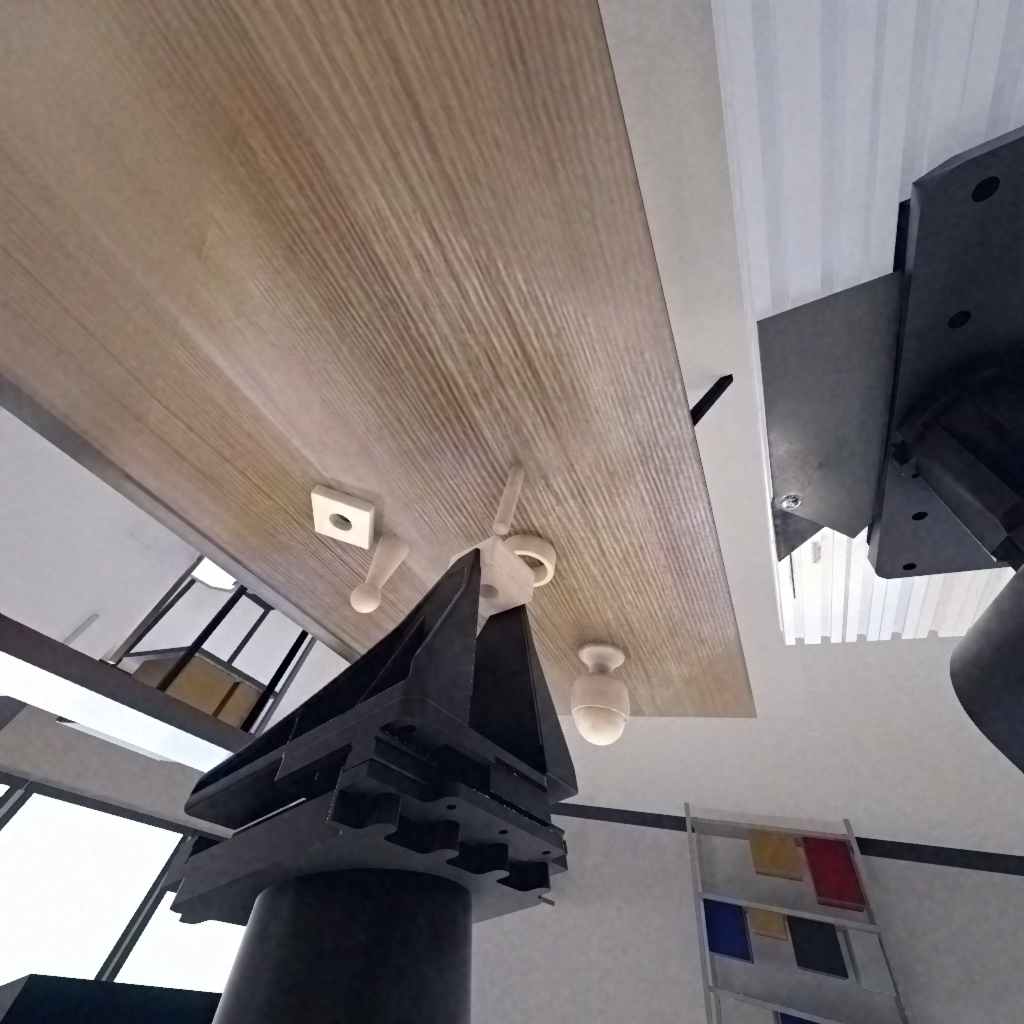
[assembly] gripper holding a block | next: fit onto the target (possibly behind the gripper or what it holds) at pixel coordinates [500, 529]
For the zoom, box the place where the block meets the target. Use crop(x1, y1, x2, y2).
crop(410, 480, 560, 630)
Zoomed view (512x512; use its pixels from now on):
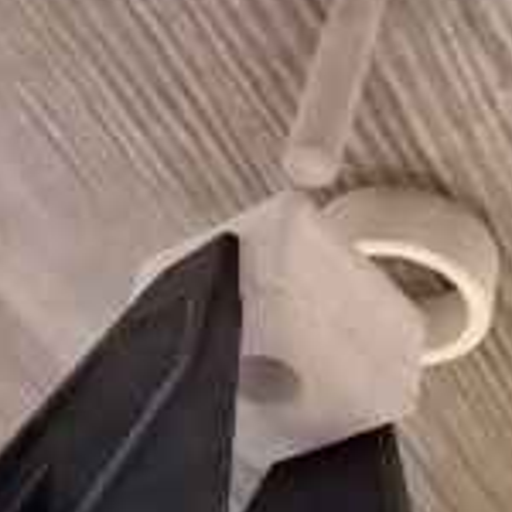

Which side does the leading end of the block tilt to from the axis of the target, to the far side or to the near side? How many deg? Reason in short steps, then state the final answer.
If it were straight, the block would be seen about 53° from end-on
It's seen about 50° from end-on
Its back end leans 53 - 50 = 3° to the near side, so its leading end points to the far side
So: 3° to the far side

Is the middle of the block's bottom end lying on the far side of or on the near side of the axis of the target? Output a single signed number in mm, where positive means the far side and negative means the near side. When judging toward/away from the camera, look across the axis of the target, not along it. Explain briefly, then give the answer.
Leading end at (285, 291), target at (309, 168)
Gap along the axis ≈ 25.2 mm
Pushed straight on, it lands at (322, 162)
Its miss has a component of 10.3 px to the near side
Scale that way ≈ 4.49 px/mm
Offset = 10.3 / 4.49 = 2.3 mm
So: -2.3

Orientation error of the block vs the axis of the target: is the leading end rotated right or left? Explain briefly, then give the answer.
Leading end at (285, 291)
10 mm back along its center line: (273, 348)
If it were straight, that would be at (269, 350)
The difference has a component of 3.7 px right
At about 7.58 px/mm, that's 3.7 / 7.58 = 0.5 mm
Its back end leans asin(0.5 / 10) = 3° that way, so its leading end points left
So: Left
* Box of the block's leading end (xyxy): [137, 185, 434, 383]
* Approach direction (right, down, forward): [0.19, -0.68, 0.71]
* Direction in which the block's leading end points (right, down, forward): [0.13, -0.65, 0.75]
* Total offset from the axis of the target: 2.8 mm
